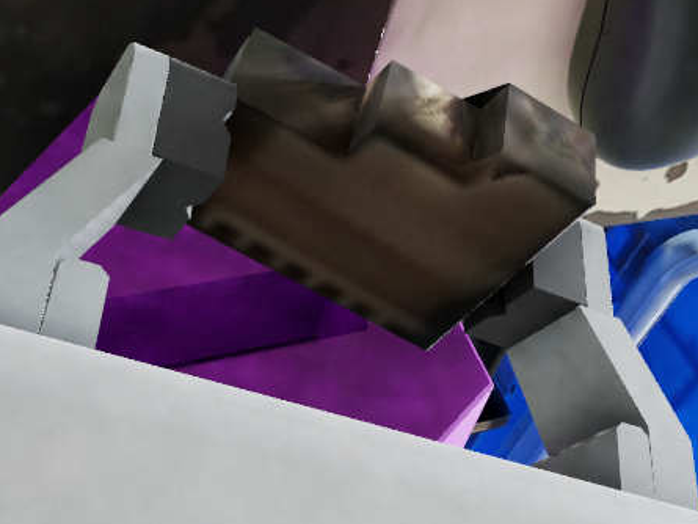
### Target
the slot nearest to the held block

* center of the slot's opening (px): [224, 317]
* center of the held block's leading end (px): [303, 248]
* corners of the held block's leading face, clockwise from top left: [181, 141], [438, 281], [426, 355], [149, 208]
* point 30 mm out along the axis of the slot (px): [246, 202]
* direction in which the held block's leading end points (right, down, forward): [-0.52, 0.60, 0.61]
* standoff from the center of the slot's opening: 29 mm
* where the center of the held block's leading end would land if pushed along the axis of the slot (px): [277, 356]

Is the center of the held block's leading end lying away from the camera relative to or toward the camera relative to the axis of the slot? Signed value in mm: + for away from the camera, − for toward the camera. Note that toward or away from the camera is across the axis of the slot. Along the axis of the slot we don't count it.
-6

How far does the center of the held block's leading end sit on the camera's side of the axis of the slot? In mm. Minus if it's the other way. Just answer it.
6

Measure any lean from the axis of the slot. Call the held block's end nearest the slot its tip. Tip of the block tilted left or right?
Left

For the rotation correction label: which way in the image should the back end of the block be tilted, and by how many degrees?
Left, 19°

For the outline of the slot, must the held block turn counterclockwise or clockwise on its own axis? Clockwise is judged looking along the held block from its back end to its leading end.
counterclockwise

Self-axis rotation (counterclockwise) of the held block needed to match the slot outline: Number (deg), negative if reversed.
32

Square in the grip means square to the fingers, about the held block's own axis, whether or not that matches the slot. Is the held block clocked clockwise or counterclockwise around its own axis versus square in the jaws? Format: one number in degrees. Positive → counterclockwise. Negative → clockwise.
-13
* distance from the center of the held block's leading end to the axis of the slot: 12 mm
